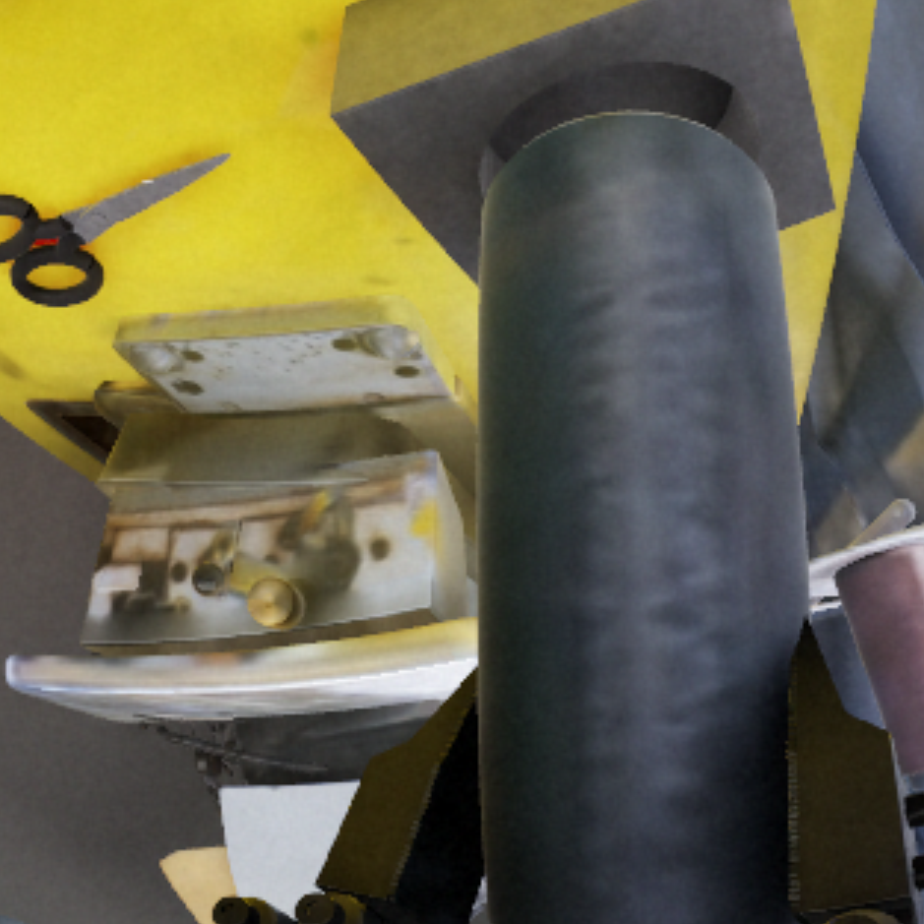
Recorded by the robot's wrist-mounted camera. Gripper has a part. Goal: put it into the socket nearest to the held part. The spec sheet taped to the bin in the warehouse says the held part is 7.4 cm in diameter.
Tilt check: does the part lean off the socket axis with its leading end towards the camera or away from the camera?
Away
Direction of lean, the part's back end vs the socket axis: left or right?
Left
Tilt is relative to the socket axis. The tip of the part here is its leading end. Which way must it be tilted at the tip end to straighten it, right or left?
left
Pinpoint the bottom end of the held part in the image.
(629, 217)
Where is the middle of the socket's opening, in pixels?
(623, 170)
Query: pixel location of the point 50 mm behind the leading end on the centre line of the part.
(634, 379)
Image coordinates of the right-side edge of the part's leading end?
(766, 197)
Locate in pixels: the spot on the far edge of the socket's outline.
(641, 249)
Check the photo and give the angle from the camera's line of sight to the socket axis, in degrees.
50 deg
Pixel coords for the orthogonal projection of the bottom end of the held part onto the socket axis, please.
(634, 216)
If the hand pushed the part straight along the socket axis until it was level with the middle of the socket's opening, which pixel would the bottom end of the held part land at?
(618, 171)
